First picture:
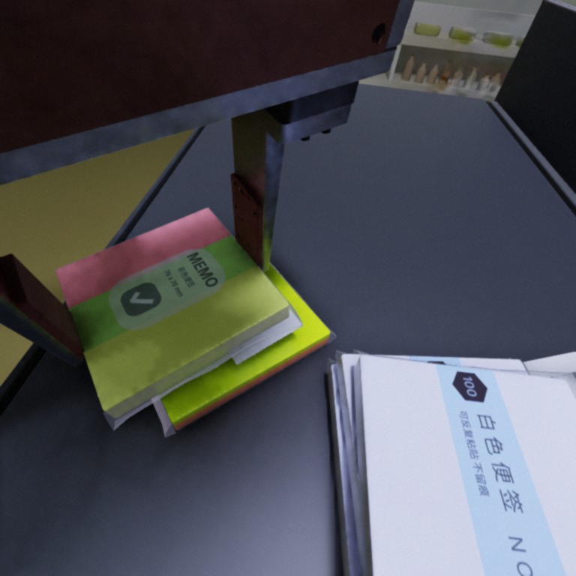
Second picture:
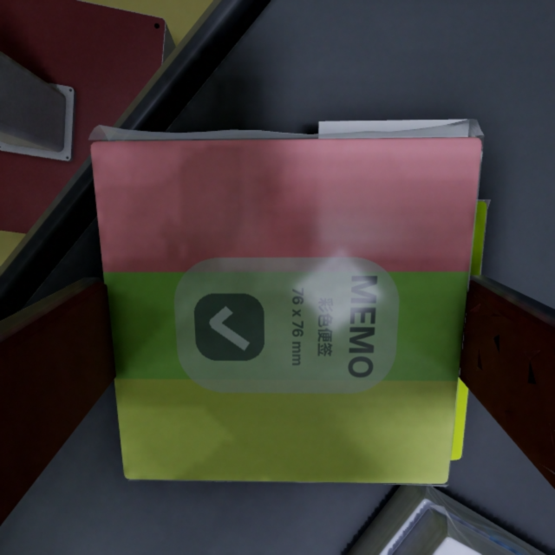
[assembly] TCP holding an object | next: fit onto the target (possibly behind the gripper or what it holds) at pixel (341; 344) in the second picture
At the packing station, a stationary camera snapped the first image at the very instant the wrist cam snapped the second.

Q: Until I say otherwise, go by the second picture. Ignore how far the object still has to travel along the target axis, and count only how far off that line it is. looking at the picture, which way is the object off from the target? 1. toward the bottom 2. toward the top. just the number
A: 2
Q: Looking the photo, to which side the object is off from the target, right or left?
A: Left
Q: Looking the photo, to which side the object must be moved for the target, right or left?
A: Right
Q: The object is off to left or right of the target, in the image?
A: Left
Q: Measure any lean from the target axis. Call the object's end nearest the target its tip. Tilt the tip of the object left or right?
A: Left
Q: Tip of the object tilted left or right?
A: Right
